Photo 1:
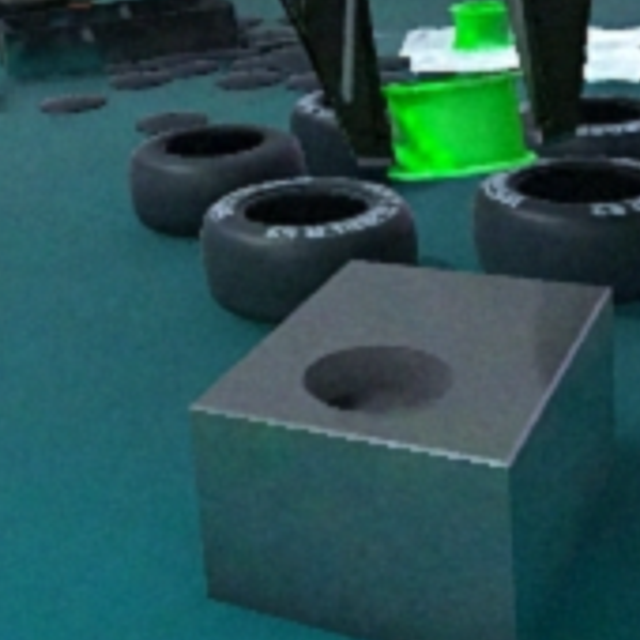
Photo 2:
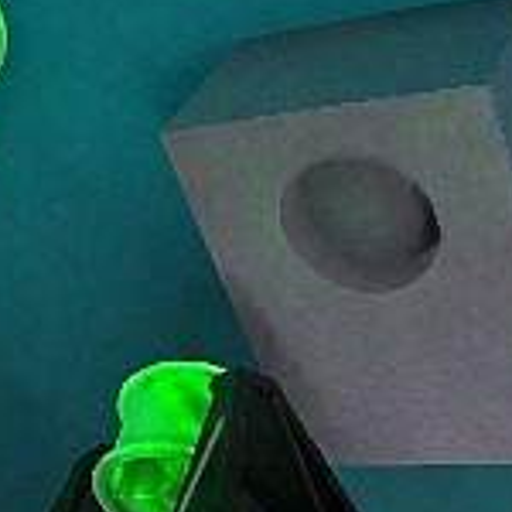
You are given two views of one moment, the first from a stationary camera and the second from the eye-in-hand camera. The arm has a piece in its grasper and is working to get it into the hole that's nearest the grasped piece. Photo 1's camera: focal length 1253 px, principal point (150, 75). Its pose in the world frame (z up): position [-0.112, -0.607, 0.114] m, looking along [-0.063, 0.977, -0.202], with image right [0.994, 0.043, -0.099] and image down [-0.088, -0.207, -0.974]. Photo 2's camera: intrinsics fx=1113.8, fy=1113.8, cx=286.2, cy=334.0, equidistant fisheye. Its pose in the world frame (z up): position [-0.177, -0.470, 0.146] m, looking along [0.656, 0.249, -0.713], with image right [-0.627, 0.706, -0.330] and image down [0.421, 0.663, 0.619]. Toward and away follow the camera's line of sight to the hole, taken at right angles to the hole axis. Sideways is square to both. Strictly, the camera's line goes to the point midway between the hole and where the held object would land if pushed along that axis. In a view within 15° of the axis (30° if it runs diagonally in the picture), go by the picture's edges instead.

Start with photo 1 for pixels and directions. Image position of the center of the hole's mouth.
(377, 377)
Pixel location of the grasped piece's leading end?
(461, 167)
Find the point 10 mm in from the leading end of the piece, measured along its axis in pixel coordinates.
(451, 96)
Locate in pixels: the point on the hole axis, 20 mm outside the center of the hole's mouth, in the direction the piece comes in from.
(368, 246)
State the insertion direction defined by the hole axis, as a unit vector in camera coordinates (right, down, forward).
[0.10, 0.97, 0.20]
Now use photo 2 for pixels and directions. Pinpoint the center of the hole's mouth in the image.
(358, 225)
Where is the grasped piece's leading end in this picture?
(202, 418)
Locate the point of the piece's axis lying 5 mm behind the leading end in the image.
(193, 451)
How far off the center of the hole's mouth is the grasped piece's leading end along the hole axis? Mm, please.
30.9 mm
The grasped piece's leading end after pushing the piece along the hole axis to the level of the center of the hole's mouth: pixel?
(288, 267)
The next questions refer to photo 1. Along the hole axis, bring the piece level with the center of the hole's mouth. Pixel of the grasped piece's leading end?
(471, 373)
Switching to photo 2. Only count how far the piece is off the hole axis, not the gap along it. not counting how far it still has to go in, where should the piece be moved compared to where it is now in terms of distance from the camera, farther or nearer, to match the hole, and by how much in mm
nearer, 12.2 mm
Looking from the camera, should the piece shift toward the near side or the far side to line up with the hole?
Near side
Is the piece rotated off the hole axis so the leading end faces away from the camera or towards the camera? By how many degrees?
towards, 1°
